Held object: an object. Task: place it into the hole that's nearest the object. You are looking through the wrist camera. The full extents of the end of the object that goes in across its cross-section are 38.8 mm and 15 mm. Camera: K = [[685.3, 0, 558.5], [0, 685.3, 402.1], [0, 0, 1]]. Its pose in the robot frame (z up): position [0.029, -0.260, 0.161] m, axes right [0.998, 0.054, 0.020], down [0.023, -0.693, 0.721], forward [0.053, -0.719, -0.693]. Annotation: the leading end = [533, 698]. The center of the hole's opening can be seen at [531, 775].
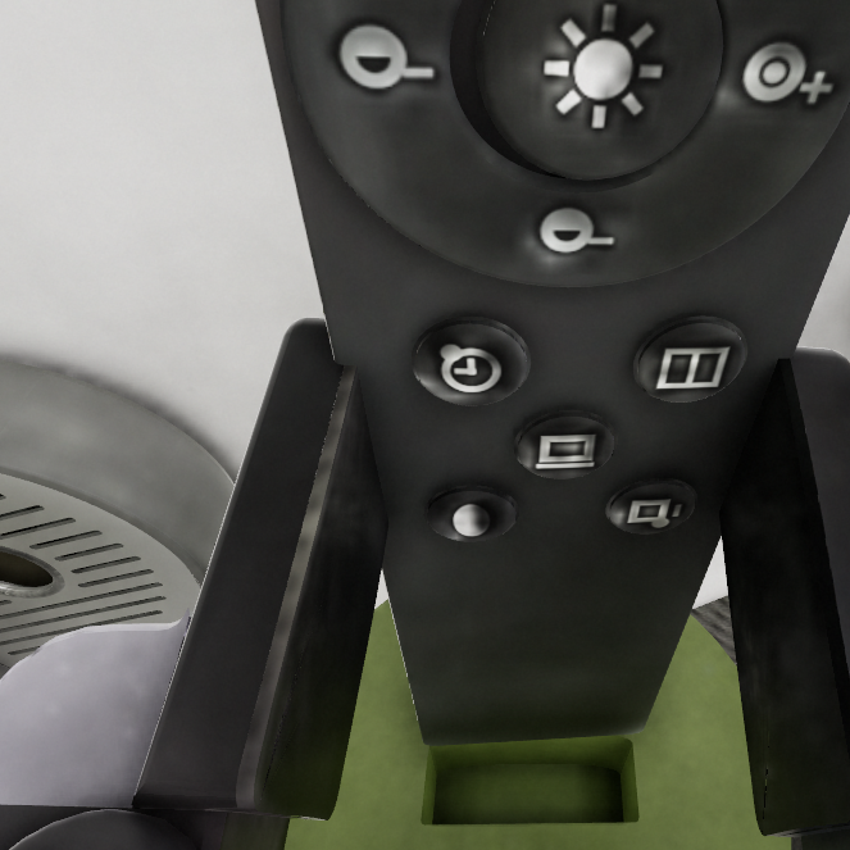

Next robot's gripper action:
Turn the object 3 degrees clockwise, as seen from its tail end. Shift the object 0.8 mm to the right and 9.1 mm toward the viewer. Then guide it straight in.
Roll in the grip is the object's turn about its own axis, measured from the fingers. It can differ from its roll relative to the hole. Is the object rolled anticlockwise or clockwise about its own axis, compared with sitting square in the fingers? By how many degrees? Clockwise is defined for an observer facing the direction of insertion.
5 degrees anticlockwise
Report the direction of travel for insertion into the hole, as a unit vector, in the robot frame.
[0.00, -1.00, 0.00]
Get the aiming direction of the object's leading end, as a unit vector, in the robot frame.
[-0.01, -1.00, 0.02]
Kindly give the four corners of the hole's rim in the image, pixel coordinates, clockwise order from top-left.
[430, 732], [631, 731], [639, 822], [420, 825]
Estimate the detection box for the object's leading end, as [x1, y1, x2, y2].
[423, 654, 643, 748]
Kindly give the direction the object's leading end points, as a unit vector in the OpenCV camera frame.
[-0.06, 0.71, 0.70]
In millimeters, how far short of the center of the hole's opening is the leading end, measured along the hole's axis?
13.7 mm
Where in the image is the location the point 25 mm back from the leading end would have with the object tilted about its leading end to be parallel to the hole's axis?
[537, 637]
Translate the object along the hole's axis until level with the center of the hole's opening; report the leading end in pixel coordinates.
[531, 725]
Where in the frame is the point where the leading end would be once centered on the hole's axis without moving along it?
[533, 752]
